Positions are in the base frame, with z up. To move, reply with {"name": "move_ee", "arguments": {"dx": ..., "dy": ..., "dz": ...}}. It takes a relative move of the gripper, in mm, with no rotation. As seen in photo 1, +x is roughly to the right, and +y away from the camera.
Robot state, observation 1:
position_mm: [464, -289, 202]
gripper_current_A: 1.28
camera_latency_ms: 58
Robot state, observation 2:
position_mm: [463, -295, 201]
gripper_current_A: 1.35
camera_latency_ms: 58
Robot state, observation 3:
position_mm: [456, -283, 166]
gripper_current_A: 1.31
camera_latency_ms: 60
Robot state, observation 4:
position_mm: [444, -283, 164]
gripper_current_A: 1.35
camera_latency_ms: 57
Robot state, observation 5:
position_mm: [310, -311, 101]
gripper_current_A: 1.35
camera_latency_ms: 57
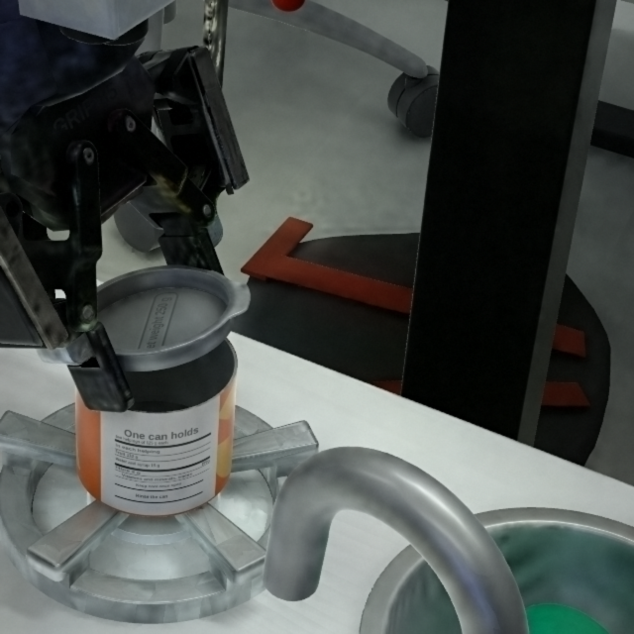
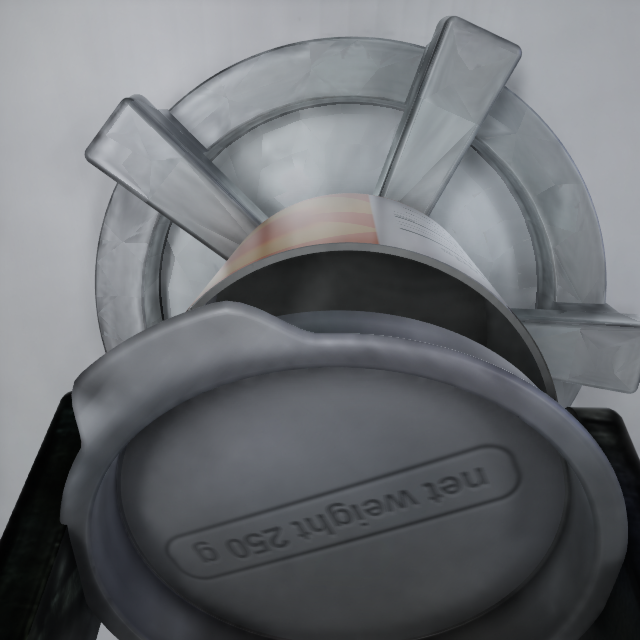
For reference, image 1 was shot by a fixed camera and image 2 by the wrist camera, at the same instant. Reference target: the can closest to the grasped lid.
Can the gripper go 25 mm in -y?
{"name": "move_ee", "arguments": {"dx": 0, "dy": -25, "dz": 0}}
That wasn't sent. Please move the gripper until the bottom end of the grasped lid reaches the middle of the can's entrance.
{"name": "move_ee", "arguments": {"dx": 0, "dy": -1, "dz": -16}}
